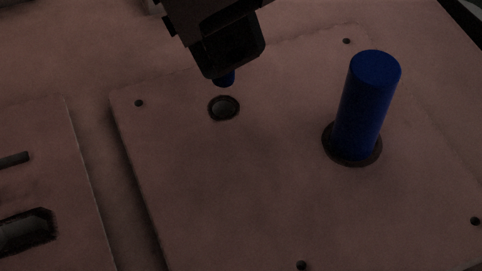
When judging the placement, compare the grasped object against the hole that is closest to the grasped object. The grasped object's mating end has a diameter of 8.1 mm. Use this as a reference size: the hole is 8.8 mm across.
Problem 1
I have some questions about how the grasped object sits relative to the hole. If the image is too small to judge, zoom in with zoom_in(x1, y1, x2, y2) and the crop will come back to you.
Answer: zoom_in(160, 50, 260, 150)
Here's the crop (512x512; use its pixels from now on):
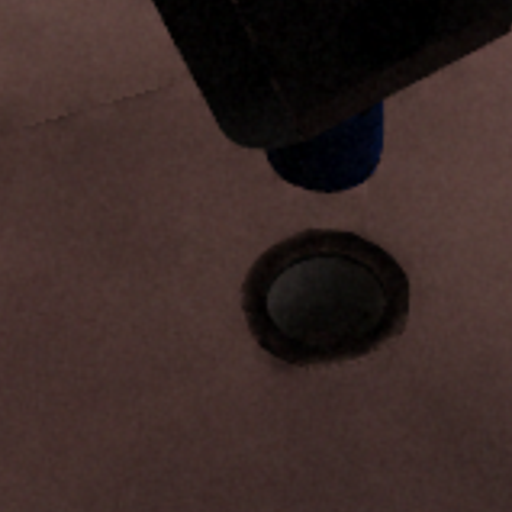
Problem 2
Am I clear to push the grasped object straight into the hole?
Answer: Yes. It's lined up and straight, so slide it straight in.
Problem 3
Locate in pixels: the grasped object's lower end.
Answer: [324, 152]
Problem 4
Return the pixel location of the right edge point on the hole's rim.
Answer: [386, 297]
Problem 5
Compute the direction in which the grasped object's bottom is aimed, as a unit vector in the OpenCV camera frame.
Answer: [-0.02, 0.58, 0.81]
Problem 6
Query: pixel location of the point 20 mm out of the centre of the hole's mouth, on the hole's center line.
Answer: [325, 118]
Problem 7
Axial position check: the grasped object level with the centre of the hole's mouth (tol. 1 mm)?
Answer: No
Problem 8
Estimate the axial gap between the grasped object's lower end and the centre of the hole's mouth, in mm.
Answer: 16 mm
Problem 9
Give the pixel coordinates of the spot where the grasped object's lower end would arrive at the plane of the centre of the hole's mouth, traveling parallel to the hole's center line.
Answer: [325, 293]
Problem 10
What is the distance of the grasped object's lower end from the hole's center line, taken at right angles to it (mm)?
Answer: 0 mm
